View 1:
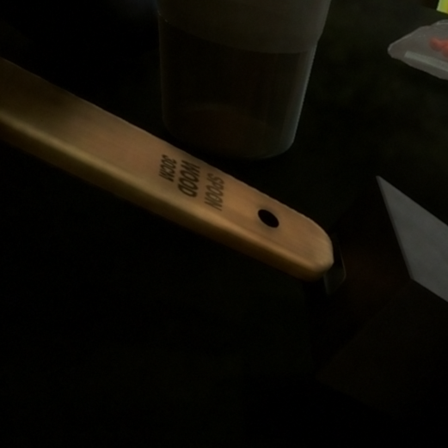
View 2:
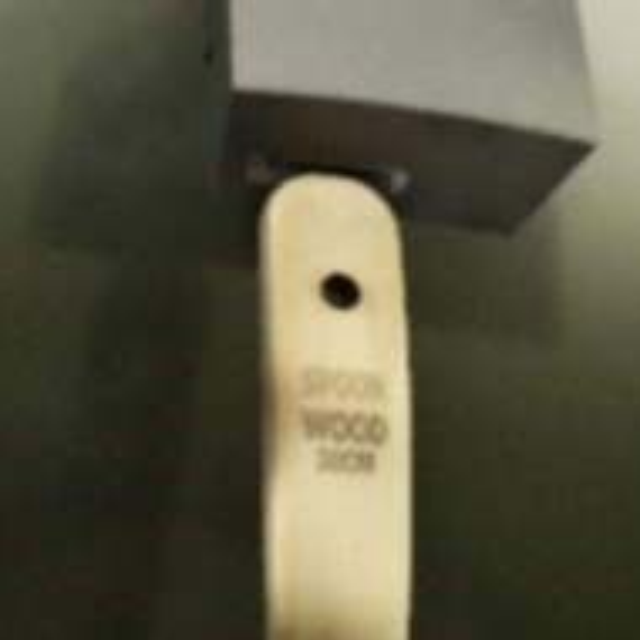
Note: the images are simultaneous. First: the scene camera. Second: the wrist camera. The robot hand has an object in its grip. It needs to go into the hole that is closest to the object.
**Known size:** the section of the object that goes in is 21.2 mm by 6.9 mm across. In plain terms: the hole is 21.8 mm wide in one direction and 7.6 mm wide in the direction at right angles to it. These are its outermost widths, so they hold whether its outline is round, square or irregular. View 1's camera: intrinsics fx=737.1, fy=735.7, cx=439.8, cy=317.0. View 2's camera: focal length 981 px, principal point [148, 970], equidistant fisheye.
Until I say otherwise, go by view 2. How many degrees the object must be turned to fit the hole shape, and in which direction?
8° counterclockwise

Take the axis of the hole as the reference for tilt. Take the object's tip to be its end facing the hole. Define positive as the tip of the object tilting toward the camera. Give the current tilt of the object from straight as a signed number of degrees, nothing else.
4

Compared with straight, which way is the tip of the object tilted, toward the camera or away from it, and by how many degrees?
Toward the camera, 4°

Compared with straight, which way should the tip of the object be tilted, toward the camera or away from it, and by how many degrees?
Away from the camera, 4°
